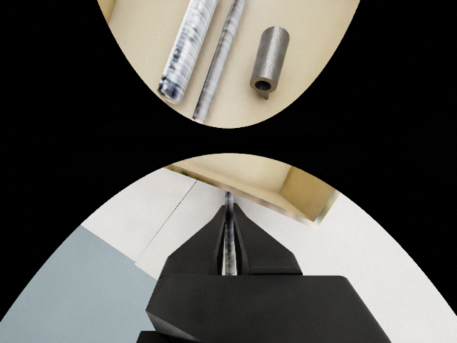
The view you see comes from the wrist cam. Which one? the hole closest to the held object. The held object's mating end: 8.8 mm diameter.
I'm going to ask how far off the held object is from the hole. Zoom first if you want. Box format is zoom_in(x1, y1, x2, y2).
zoom_in(140, 50, 330, 240)
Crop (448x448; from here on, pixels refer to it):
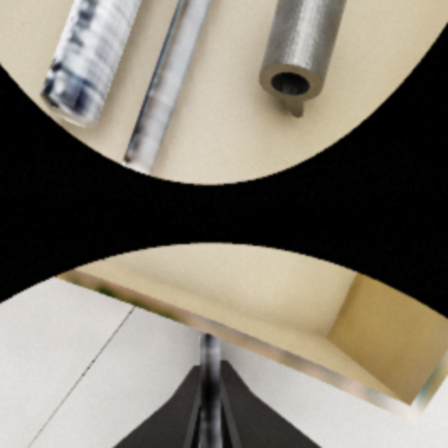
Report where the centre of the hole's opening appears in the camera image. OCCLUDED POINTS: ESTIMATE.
(289, 84)
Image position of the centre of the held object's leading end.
(209, 332)
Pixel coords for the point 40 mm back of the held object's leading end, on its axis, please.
(211, 430)
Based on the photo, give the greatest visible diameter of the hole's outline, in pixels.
40 px
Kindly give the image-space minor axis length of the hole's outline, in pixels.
22 px
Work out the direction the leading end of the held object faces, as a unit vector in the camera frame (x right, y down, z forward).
[-0.02, -1.00, -0.02]
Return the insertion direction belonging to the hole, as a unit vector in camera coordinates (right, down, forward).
[0.24, -0.97, -0.09]
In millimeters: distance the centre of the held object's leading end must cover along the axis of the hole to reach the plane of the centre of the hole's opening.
96 mm
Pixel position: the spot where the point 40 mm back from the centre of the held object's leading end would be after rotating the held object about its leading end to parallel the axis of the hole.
(186, 424)
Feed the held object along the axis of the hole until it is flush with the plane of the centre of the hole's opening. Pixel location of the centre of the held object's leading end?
(271, 91)
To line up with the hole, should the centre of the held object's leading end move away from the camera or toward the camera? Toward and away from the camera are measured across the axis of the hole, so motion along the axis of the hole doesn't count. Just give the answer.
toward
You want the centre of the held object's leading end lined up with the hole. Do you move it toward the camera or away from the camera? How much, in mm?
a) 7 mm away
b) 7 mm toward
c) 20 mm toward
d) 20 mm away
b
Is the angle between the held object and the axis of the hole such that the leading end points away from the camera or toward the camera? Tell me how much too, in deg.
away, 3 deg
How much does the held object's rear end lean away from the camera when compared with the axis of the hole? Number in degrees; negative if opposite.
-3
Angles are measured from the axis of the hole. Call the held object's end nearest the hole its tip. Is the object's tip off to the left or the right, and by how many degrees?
The left, 15°
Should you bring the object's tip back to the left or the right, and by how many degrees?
The right, 15°
